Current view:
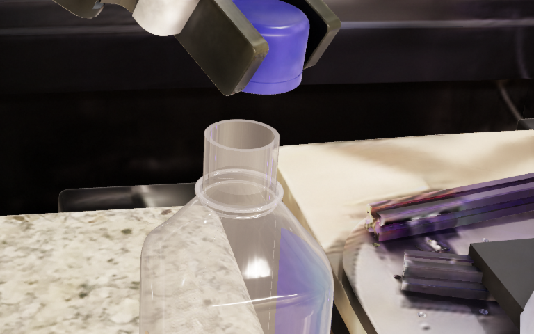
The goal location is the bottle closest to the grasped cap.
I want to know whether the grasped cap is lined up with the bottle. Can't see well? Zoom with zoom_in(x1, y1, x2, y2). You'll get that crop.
zoom_in(140, 0, 370, 230)
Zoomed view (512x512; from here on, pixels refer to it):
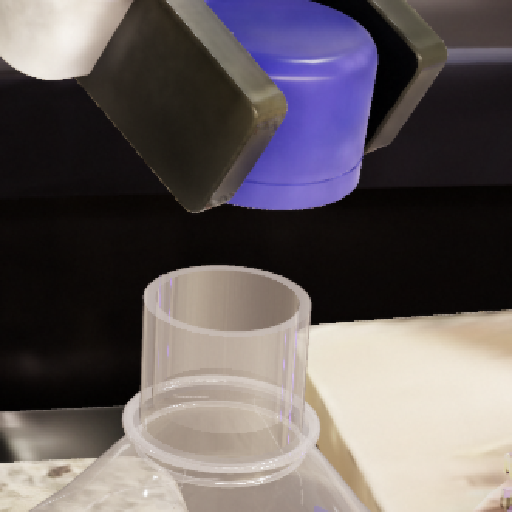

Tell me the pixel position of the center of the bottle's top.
(227, 299)

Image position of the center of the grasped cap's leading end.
(257, 165)

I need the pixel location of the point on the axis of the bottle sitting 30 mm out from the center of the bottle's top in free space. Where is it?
(238, 112)

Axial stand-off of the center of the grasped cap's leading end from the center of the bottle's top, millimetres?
21.1 mm

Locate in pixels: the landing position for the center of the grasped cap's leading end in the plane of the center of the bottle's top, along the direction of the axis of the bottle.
(249, 295)

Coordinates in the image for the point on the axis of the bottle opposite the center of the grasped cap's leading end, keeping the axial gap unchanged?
(235, 169)

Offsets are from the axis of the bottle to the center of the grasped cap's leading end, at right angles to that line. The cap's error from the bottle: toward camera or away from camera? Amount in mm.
Away from camera, 1.9 mm.

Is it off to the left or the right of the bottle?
right

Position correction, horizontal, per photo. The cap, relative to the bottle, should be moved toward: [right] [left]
Left

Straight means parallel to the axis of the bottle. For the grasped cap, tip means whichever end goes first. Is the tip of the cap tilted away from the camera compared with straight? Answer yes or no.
yes

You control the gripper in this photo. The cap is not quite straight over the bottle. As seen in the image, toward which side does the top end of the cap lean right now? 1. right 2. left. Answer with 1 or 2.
1

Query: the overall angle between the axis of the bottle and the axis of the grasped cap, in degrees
4°
